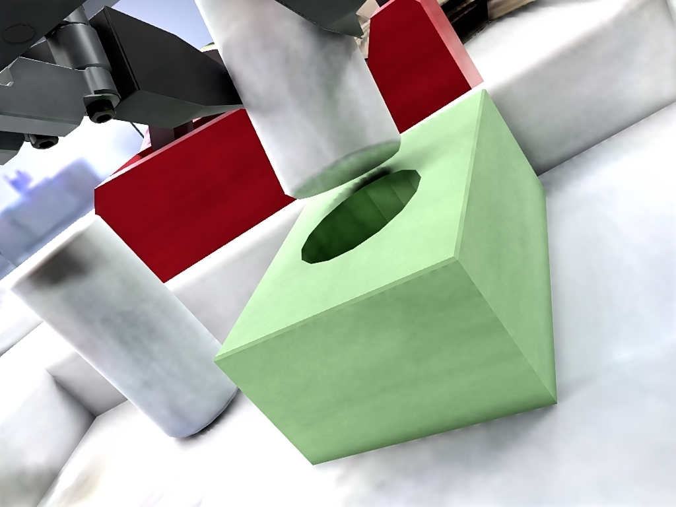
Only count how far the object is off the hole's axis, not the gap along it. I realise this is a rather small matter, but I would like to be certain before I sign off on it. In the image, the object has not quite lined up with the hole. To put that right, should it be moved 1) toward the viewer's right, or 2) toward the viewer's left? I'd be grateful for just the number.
2
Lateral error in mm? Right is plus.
3.9 mm
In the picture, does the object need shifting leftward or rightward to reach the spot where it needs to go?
It needs shifting leftward.
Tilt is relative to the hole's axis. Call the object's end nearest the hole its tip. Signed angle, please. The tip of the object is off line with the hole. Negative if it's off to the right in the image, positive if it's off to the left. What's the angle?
11.0°
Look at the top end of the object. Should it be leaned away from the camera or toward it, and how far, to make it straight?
Toward the camera, 22.4 degrees
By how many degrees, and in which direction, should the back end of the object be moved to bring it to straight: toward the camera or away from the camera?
22.4°, toward the camera
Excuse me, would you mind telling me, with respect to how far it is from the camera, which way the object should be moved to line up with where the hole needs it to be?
Nearer the camera
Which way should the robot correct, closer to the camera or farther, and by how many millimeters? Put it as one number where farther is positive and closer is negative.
-12.4 mm
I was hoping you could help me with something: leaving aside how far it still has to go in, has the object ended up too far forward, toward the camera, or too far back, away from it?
back
